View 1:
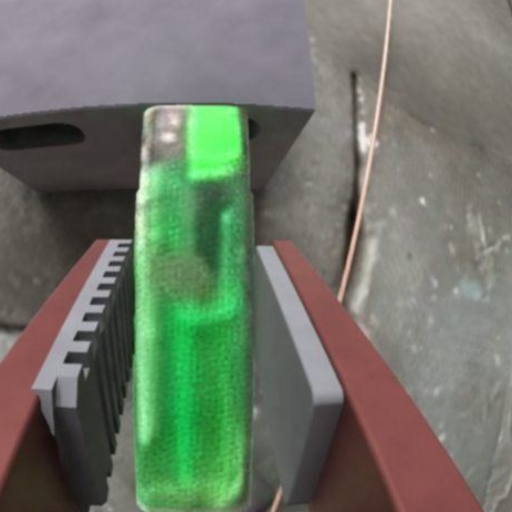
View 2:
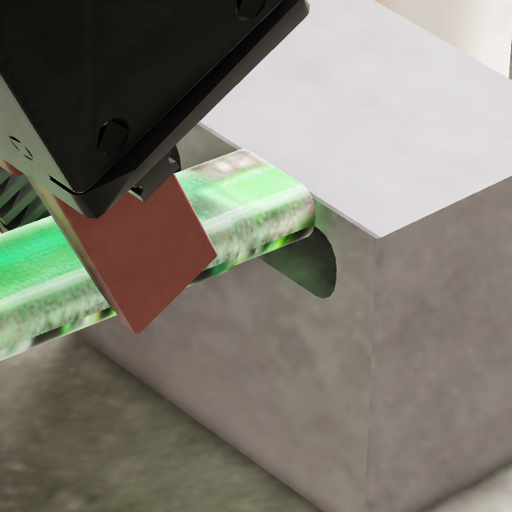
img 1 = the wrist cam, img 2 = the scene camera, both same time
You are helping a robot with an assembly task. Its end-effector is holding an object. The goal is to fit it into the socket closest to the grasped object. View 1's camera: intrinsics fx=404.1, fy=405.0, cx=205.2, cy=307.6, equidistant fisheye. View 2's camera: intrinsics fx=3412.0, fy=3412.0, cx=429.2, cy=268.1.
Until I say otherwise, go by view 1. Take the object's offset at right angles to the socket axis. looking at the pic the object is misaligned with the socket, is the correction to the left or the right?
to the right

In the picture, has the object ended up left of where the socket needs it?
Yes

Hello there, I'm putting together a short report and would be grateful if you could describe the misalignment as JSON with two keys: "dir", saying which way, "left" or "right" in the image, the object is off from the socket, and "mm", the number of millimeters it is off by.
{"dir": "left", "mm": 2.0}

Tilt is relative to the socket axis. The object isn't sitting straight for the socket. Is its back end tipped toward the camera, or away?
Toward

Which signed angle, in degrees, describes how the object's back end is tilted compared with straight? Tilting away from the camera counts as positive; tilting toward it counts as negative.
-4°

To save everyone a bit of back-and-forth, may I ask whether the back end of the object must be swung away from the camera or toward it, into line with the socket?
Away

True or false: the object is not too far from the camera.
True

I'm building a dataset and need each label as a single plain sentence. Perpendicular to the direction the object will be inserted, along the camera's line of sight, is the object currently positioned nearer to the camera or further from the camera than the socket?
It is positioned nearer to the camera.

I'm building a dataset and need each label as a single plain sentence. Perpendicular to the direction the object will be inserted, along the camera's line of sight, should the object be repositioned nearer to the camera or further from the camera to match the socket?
It should be repositioned further from the camera.
